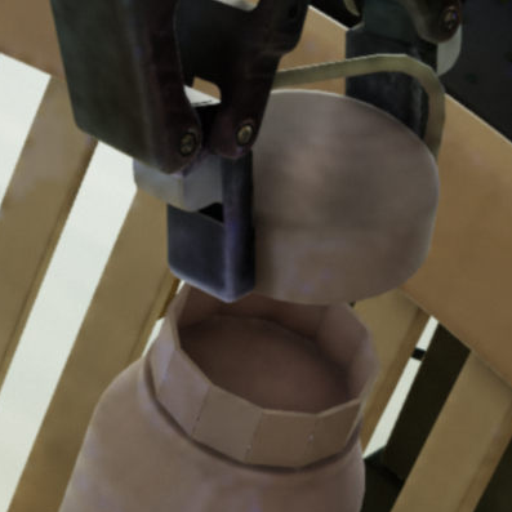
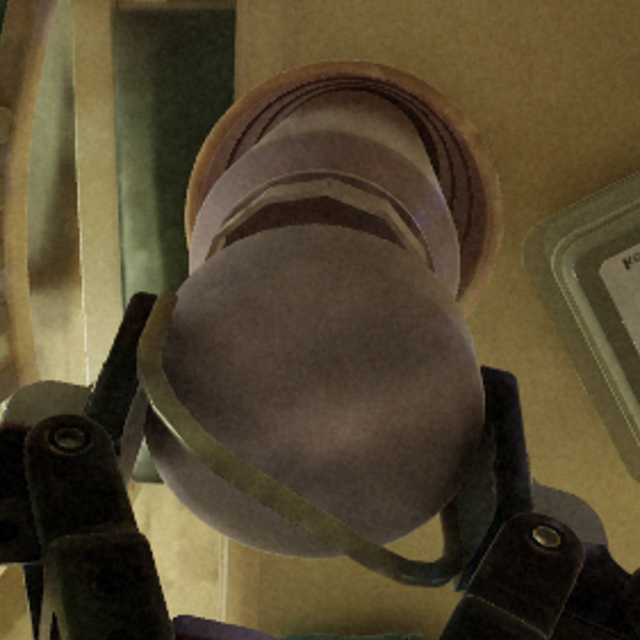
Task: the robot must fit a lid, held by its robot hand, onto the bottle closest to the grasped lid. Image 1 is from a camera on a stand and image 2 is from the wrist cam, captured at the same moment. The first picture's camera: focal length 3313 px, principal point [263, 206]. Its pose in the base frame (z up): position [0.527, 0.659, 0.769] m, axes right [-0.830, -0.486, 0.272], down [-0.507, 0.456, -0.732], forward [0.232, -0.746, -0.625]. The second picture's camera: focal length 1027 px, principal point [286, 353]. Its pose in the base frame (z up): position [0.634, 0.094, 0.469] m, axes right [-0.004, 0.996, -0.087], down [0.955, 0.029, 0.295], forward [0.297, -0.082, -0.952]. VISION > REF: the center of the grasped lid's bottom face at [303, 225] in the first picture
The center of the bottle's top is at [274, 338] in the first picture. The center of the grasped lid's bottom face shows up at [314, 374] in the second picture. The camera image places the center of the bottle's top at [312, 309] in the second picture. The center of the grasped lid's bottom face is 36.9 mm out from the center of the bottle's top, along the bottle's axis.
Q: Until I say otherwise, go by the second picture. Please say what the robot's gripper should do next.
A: Swing the lid's back end 3° left and 9° towards the camera, pivoting on its leading end. Shift the lid 3.1 mm left and 2.1 mm towards the camera. Then guide it straight on.
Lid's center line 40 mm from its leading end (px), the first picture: [325, 84]
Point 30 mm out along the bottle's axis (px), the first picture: [310, 247]
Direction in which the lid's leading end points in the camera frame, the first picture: [-0.11, 0.79, 0.60]
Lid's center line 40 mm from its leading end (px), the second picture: [305, 499]
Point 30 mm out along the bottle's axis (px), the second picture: [302, 349]
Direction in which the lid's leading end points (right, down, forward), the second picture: [0.06, -0.45, 0.89]
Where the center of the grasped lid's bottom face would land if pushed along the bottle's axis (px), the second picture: [324, 321]
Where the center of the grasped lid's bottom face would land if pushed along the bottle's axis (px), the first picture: [260, 337]

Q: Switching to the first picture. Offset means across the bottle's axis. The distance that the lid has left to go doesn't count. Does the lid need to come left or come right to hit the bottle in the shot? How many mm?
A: Right, 3.2 mm

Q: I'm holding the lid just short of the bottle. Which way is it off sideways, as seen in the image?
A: Left.

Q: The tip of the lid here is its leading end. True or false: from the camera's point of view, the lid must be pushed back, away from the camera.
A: True

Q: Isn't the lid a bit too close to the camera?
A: Yes
